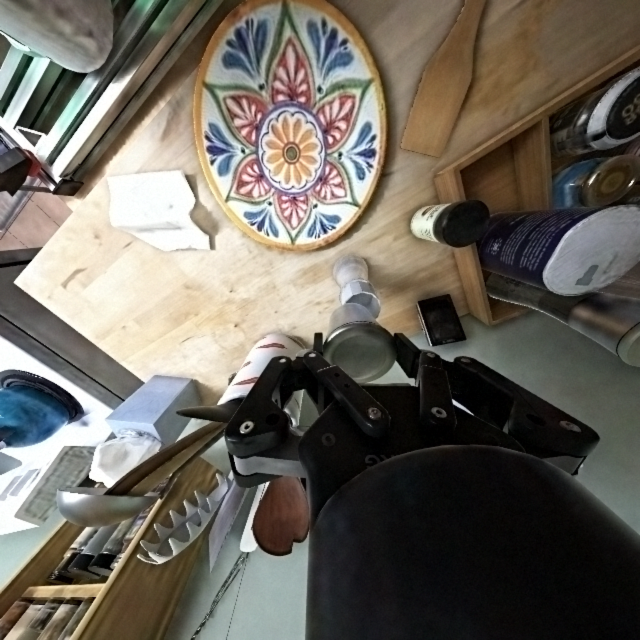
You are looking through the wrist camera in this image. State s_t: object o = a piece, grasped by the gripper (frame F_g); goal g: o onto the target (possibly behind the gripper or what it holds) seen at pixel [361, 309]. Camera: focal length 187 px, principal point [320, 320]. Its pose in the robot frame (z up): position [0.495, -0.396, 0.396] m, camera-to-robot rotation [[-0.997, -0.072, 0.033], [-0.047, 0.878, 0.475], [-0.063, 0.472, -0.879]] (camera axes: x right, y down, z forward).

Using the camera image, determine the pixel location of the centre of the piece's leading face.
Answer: [350, 322]
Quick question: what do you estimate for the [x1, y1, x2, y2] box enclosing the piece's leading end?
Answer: [329, 302, 371, 339]
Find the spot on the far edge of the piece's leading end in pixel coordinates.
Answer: [354, 338]
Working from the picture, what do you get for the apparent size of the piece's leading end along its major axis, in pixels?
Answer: 43
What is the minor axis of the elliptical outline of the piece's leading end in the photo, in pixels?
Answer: 36
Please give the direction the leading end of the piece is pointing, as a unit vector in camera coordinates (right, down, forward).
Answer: [0.02, -0.48, 0.88]
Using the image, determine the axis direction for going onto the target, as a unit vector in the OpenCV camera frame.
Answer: [0.06, -0.47, 0.88]
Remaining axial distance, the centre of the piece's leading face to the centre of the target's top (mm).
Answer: Unclear at this size: roughly 0 to 13 mm. A closer look would help.
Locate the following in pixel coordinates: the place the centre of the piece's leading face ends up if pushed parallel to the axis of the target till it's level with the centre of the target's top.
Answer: [349, 320]
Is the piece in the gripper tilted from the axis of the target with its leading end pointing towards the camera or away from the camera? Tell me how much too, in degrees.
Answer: 1 deg towards
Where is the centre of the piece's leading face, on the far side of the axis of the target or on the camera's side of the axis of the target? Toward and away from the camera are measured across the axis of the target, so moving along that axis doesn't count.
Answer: far side
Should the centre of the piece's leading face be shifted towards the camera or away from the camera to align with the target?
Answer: towards
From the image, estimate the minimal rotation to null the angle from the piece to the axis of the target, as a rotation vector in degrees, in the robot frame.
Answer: [0, 3, 0]
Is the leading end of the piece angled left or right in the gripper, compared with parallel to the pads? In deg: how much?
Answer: 1 deg right
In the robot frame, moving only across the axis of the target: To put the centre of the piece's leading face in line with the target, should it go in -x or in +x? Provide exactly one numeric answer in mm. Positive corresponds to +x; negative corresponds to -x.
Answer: -12
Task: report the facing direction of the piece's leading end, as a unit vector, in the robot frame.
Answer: [0.05, 0.00, -1.00]
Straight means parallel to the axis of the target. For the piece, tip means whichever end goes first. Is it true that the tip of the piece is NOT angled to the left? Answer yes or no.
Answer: no
